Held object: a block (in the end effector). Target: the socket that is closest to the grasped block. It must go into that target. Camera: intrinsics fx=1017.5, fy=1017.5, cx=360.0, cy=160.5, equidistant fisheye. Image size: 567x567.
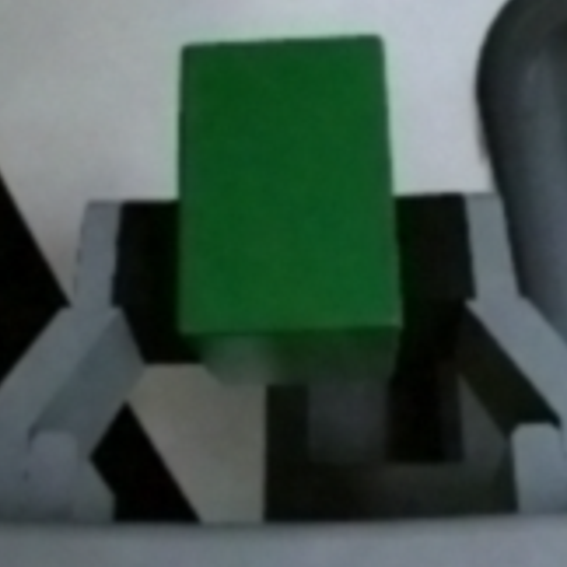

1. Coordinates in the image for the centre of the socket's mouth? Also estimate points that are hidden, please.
(383, 364)
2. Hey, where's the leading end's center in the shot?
(301, 262)
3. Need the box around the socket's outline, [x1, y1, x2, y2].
[308, 273, 464, 463]
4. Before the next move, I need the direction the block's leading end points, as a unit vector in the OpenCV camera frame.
[0.00, 0.37, 0.93]
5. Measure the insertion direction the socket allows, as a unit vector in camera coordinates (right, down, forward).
[-0.08, 0.61, 0.79]
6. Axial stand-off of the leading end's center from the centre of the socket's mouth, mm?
38.2 mm
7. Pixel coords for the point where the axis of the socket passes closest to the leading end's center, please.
(406, 255)
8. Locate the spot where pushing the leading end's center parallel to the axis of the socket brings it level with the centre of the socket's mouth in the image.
(296, 371)
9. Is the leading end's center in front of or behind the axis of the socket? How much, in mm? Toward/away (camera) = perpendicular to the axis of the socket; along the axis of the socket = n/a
In front, 3.8 mm
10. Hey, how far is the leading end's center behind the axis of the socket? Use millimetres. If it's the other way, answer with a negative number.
-3.8
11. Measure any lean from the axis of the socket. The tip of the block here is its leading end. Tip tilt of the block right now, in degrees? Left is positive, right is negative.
-3°
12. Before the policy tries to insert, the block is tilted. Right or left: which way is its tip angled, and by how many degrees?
Right, 3 degrees
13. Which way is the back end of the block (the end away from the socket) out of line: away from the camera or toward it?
Toward it
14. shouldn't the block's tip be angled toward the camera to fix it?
yes
